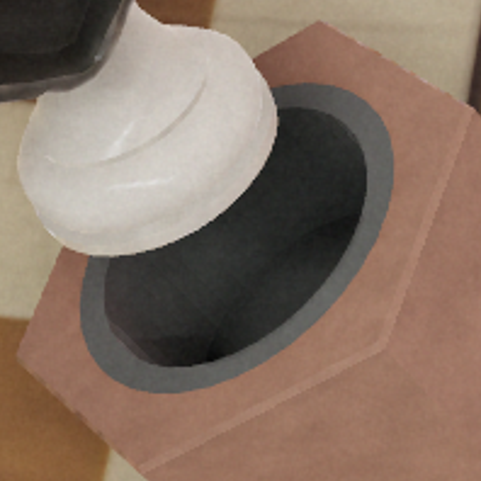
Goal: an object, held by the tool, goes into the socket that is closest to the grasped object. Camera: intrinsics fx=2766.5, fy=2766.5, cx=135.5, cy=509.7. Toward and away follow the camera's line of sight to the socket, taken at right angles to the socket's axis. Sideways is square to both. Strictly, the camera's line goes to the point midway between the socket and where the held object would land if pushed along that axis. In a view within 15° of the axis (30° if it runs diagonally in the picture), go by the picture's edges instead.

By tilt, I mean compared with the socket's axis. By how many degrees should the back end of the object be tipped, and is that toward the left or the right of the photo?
10.6°, toward the left.

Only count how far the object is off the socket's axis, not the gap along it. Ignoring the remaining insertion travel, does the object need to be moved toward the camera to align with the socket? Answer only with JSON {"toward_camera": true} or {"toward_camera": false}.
{"toward_camera": false}

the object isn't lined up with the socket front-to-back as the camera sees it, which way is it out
forward, toward the camera

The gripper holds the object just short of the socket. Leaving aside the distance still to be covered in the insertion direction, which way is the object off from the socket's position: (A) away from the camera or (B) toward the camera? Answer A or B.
B
